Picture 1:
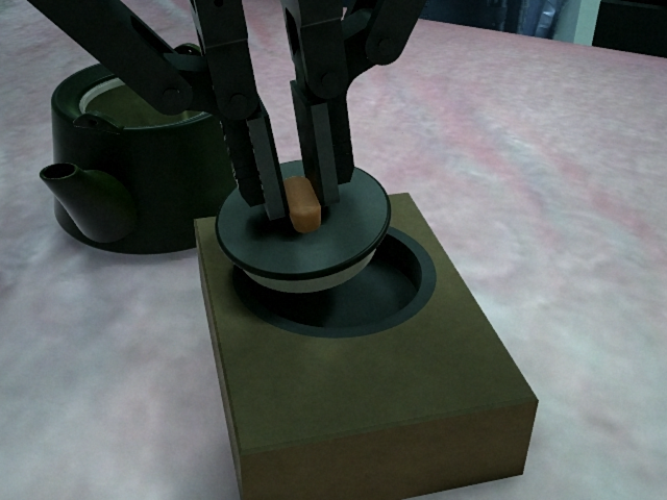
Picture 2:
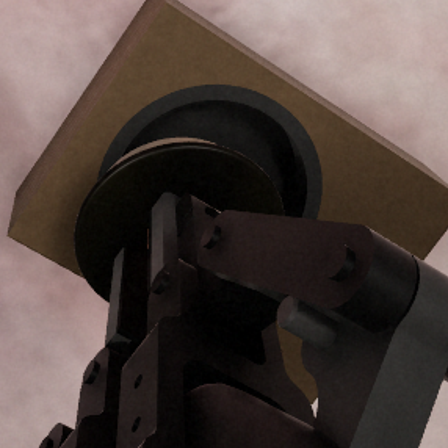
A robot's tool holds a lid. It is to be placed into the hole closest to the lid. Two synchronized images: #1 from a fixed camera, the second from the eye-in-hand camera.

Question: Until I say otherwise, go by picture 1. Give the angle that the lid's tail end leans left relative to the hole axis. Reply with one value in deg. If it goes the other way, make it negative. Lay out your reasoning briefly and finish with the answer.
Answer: Leading end at [307, 242]
20 mm back along its center line: [299, 197]
If it were straight, that would be at [306, 192]
The difference has a component of 6.2 px left
At about 3.04 px/mm, that's 6.2 / 3.04 = 2.0 mm
Its tail end leans asin(2.0 / 20) = 6° that way, so its leading end points right
=> 6
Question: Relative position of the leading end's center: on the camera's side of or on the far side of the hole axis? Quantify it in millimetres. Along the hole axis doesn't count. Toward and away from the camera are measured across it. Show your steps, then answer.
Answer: Picture 1: leading end at [307, 242], hole at [334, 270]
Picture 2: leading end at [174, 209], hole at [210, 194]
Let g be the gap along the axis, d the offset away from picture 1's camera, and s the offset to the right in picture 1
s ≈ -9.3 mm
In picture 1 it looks 9.8 mm out along the axis: 0.8 g + 0.6 d + 0.01 s = 9.8
In picture 2 it looks -0.1 mm out along the axis: 0.44 g - 0.84 d - 0.33 s = -0.1
Solving: g = 6.8 mm, d = 7.4 mm
=> Far side, 7.4 mm
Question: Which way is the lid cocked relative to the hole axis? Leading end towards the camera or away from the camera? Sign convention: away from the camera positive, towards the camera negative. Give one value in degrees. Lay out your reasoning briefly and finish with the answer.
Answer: Leading end at [307, 242]
20 mm back along its center line: [299, 197]
If it were straight, that would be at [306, 192]
The difference has a component of 4.7 px towards the camera
At about 1.58 px/mm, that's 4.7 / 1.58 = 3.0 mm
Its tail end leans asin(3.0 / 20) = 9° that way, so its leading end points away from the camera
=> 9
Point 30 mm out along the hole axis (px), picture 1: [335, 195]
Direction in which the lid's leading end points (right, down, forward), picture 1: [0.09, 0.72, 0.69]
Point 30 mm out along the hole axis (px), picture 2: [229, 242]
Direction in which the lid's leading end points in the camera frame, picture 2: [-0.12, -0.39, 0.91]
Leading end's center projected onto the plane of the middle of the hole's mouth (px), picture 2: [171, 199]
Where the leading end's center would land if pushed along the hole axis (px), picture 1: [307, 258]
